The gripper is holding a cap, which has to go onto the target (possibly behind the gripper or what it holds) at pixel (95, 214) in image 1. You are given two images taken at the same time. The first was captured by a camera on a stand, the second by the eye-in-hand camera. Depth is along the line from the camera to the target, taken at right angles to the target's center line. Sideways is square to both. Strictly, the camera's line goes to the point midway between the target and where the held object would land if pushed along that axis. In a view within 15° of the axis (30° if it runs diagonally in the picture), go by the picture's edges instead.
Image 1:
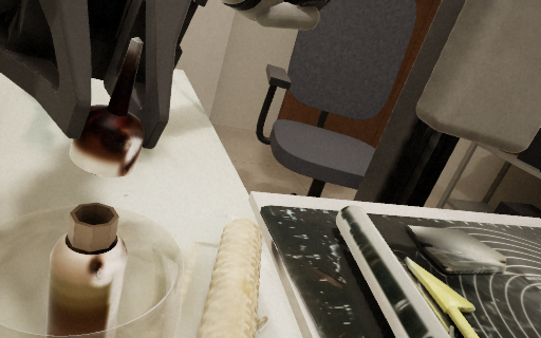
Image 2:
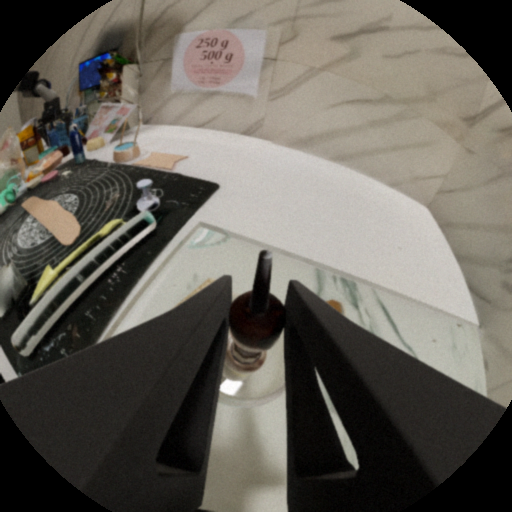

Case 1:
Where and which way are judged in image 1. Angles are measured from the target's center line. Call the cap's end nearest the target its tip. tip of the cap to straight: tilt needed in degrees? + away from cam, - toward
-3°
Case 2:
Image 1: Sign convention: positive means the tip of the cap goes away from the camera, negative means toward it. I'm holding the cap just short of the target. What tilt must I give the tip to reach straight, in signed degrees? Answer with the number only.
-3
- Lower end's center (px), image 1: (102, 162)
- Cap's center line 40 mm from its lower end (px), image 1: (135, 48)
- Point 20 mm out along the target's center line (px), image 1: (101, 164)
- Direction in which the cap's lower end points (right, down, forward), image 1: [-0.41, 0.83, 0.38]
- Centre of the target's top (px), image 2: (249, 344)
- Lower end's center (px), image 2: (255, 330)
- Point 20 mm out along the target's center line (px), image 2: (255, 331)
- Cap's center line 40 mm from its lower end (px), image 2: (264, 260)
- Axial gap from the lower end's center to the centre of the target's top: 20.9 mm
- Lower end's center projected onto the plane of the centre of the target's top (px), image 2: (248, 344)
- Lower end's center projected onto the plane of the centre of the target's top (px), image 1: (96, 214)
